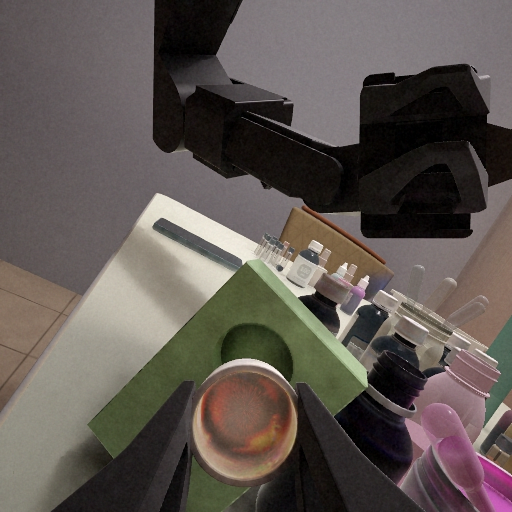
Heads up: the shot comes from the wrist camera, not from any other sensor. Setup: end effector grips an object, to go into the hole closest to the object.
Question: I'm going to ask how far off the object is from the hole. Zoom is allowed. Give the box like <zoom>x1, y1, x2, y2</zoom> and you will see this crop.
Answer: <zoom>130, 262, 380, 512</zoom>
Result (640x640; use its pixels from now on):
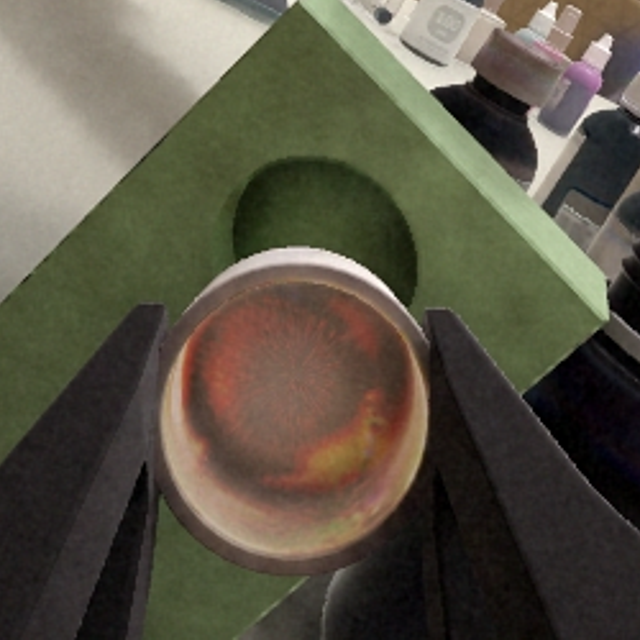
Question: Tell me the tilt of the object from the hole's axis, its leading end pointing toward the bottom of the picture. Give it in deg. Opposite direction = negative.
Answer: 7
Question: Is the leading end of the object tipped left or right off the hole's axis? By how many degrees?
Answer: 15 degrees left
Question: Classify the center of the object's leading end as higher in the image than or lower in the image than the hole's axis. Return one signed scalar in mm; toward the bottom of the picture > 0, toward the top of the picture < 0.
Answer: 2.1
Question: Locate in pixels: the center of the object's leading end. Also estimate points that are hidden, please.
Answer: (296, 371)
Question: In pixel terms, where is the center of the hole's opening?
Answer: (311, 261)
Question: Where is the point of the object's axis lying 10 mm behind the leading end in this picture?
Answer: (295, 399)
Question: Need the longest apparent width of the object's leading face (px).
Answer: 256
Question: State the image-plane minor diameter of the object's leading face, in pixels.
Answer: 245
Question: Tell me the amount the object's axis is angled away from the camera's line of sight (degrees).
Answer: 15
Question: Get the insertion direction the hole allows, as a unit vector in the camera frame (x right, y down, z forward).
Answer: [0.25, -0.03, 0.97]
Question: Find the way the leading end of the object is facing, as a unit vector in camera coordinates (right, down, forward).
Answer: [-0.02, 0.10, 0.99]
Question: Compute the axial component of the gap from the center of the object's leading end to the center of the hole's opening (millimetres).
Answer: 33.0
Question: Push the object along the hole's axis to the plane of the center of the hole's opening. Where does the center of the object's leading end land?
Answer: (358, 279)
